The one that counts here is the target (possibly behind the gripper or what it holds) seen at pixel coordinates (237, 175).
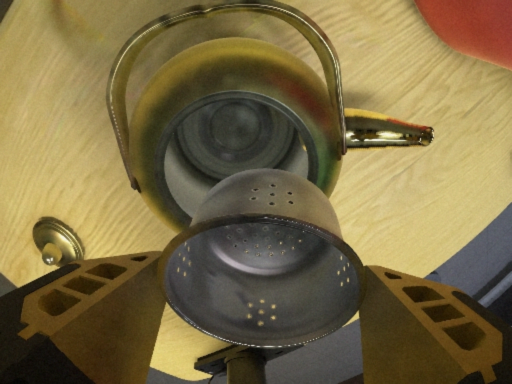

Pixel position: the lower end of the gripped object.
(266, 228)
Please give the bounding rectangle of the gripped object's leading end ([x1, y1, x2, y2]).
[203, 169, 330, 271]
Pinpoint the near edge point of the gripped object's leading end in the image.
(260, 169)
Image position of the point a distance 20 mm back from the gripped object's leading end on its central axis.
(264, 257)
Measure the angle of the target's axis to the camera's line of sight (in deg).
26
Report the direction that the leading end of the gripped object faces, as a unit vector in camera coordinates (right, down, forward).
[0.08, -0.49, 0.87]
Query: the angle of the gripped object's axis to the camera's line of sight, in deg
38
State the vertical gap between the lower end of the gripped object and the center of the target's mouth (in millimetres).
14
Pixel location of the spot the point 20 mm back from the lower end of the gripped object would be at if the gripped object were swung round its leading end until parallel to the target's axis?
(272, 257)
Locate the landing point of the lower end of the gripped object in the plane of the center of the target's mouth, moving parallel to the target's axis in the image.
(263, 211)
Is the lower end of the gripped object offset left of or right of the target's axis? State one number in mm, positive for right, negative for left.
10
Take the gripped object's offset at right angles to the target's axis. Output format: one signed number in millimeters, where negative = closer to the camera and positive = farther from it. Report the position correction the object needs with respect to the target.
-22
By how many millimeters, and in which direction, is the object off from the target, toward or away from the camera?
22 mm away from the camera
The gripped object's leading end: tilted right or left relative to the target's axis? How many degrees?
9° right
